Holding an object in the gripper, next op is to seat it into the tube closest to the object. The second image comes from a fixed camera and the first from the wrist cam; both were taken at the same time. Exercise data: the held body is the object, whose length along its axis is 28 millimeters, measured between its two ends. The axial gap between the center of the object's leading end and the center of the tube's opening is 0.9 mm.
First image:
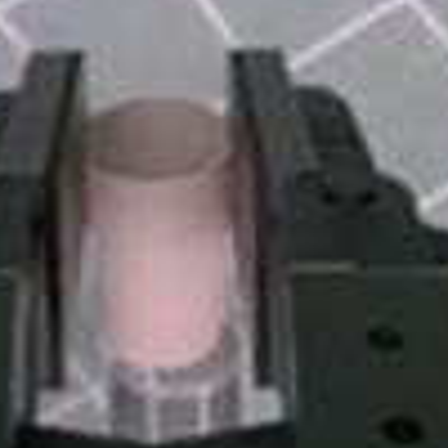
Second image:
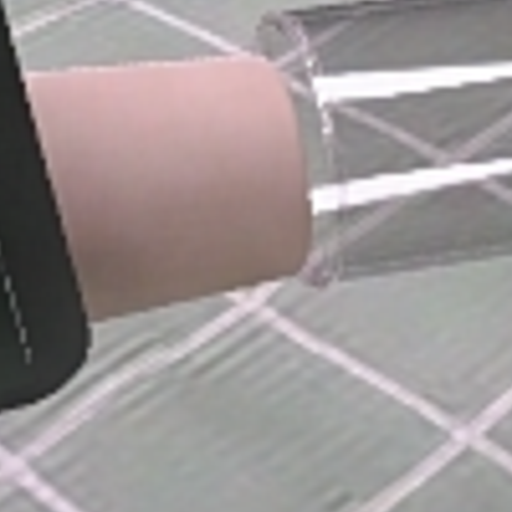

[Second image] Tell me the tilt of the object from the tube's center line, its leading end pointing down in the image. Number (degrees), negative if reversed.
-1

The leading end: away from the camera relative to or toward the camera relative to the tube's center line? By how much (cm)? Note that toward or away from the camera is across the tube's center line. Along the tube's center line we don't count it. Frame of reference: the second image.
0.16 cm toward

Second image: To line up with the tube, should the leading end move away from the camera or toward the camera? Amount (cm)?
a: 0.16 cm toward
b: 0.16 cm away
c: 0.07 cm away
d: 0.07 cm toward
b
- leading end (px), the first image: (161, 327)
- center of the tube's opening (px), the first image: (175, 331)
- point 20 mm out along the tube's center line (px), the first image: (172, 197)
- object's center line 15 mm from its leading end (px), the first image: (159, 226)
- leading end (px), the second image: (282, 164)
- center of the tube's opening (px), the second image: (287, 150)
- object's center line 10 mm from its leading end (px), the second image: (141, 185)
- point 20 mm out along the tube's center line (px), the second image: (5, 189)
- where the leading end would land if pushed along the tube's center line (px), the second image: (294, 162)
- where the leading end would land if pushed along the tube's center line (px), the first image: (161, 332)

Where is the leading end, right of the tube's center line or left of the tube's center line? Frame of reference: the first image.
left

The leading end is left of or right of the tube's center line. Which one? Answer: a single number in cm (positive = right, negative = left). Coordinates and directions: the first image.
-0.18
